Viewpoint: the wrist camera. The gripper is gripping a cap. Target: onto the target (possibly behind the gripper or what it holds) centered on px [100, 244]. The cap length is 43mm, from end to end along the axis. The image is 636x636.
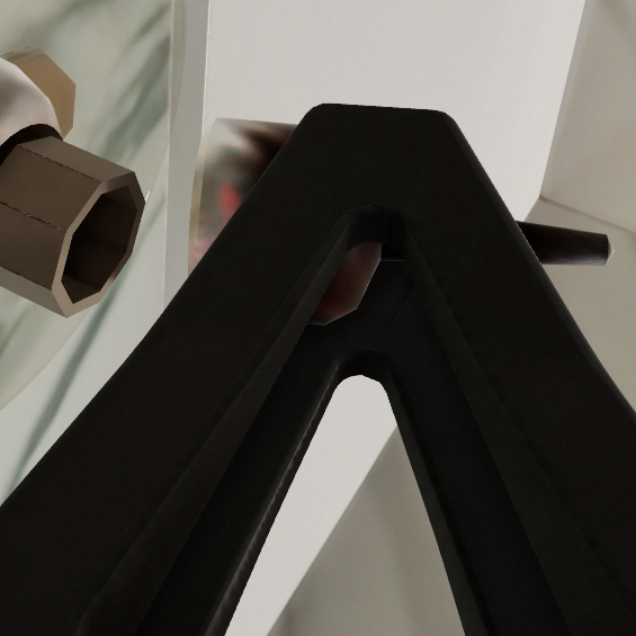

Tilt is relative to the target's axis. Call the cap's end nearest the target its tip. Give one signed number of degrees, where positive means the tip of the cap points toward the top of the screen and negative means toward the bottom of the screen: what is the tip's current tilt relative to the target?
-19
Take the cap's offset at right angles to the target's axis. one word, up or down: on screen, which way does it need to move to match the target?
down
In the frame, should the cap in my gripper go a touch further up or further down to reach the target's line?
down
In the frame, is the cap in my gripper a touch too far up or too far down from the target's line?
up
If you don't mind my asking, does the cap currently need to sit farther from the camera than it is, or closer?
closer
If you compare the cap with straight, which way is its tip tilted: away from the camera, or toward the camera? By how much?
Toward the camera, 15 degrees
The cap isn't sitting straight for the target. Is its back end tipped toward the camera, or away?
Away
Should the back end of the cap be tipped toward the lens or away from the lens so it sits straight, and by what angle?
Toward the lens, 15°
